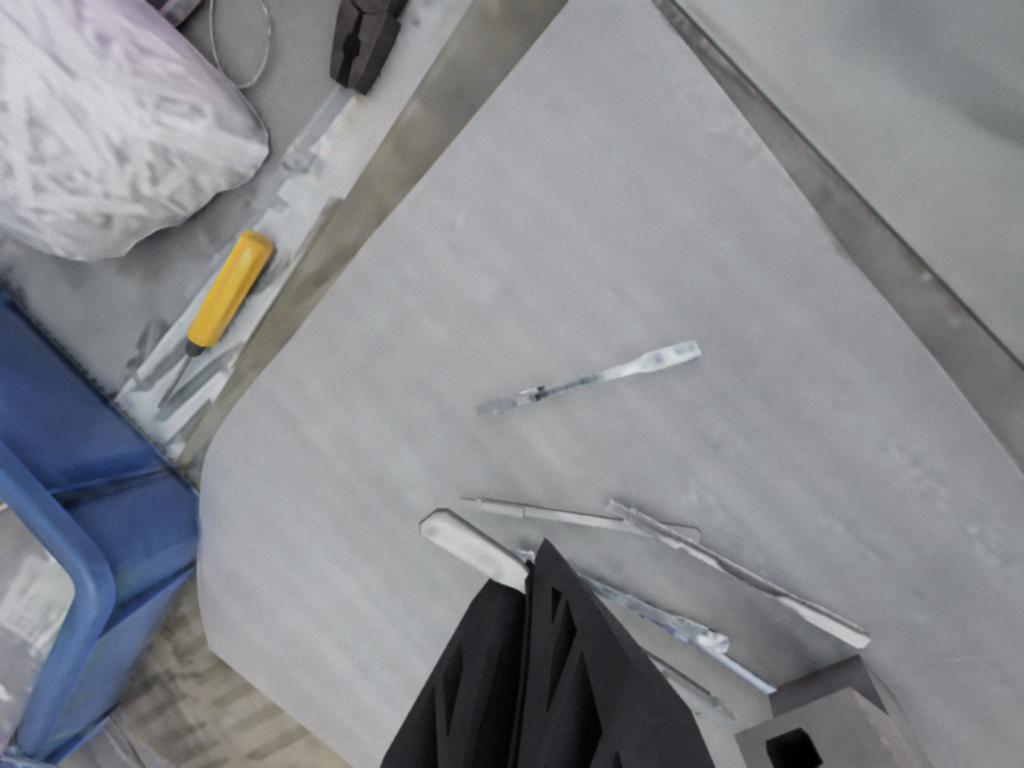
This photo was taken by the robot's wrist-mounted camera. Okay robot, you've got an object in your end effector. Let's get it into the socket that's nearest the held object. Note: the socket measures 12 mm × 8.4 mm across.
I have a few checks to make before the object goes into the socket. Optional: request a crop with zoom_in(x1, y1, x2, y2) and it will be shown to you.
zoom_in(680, 558, 890, 768)
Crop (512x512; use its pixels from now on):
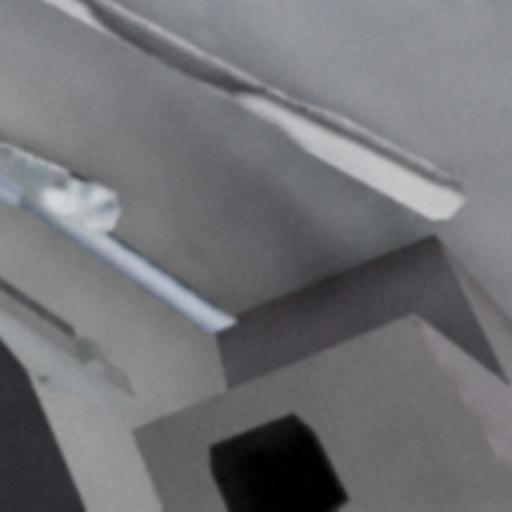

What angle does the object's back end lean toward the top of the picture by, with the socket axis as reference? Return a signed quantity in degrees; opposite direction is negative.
+4

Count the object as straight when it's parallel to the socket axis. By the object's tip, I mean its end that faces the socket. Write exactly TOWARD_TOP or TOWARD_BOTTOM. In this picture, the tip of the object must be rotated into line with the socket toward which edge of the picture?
TOWARD_TOP

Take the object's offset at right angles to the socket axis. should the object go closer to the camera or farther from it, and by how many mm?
closer to the camera, 5.4 mm

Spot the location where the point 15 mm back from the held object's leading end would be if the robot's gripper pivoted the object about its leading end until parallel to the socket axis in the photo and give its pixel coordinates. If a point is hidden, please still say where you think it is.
(47, 359)

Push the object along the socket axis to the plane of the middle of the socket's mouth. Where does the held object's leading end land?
(225, 448)

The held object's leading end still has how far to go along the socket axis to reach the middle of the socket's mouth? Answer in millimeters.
27.2 mm

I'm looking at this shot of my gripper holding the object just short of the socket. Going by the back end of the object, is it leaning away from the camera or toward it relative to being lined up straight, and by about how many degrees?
Away from the camera, 4°

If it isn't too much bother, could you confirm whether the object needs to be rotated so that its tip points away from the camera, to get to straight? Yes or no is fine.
Yes

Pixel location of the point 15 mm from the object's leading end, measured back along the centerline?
(40, 343)

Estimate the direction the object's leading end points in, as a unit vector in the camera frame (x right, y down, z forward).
[0.70, 0.61, 0.37]

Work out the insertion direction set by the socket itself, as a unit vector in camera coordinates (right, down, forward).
[0.68, 0.56, 0.46]

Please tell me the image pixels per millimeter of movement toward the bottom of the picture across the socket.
9.9

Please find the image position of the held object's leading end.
(117, 394)

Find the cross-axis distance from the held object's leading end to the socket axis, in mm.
5.5
